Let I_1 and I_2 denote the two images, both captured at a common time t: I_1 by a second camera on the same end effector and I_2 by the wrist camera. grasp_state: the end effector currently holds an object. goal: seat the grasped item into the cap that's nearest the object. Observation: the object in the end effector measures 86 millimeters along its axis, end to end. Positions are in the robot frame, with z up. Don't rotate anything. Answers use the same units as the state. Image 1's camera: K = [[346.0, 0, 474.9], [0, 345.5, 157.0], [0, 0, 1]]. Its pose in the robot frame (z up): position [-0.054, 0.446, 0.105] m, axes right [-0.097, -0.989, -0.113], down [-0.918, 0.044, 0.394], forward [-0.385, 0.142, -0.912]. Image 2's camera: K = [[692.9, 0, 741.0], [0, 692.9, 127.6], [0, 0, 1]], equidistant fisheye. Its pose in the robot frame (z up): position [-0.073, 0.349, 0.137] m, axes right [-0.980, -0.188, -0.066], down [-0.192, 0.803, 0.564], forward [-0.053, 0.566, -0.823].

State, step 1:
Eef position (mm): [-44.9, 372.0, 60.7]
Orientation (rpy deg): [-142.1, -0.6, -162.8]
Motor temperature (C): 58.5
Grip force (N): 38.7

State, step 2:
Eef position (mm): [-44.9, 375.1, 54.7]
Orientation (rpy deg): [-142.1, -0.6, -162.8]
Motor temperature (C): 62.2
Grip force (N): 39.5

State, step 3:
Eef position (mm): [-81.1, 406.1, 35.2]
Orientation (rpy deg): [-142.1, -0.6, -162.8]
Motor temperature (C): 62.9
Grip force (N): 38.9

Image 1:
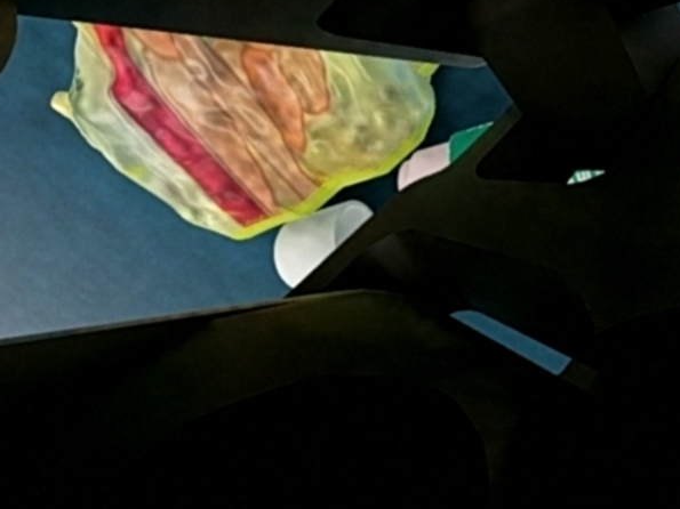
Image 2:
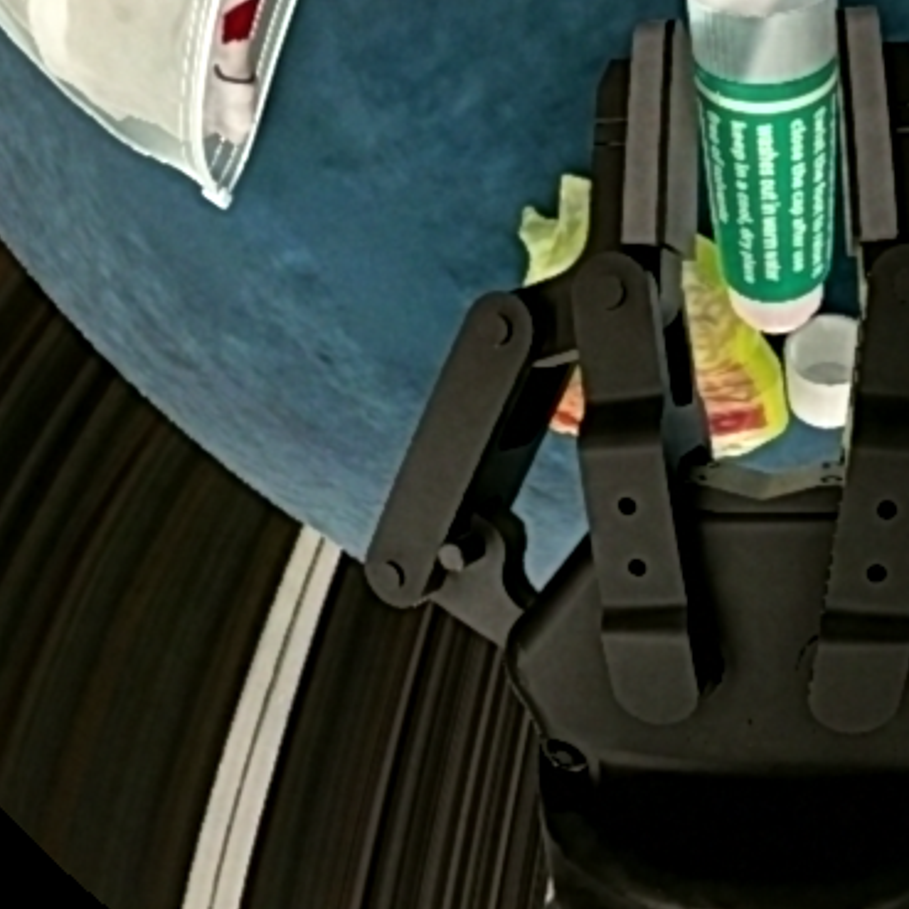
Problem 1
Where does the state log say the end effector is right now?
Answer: [-81.1, 406.1, 35.2]
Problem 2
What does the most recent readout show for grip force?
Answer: 38.9 N
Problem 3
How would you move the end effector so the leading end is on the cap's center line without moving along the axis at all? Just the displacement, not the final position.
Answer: [-13.7, -3.6, -8.6]
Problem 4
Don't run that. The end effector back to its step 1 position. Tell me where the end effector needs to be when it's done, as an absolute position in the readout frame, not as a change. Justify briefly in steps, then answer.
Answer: Now at [-81.1, 406.1, 35.2]
Move by [36.2, -34.1, 25.5]
x: -81.1 + 36.2 = -44.9
y: 406.1 - 34.1 = 372.0
z: 35.2 + 25.5 = 60.7
Final answer: [-44.9, 372.0, 60.7]
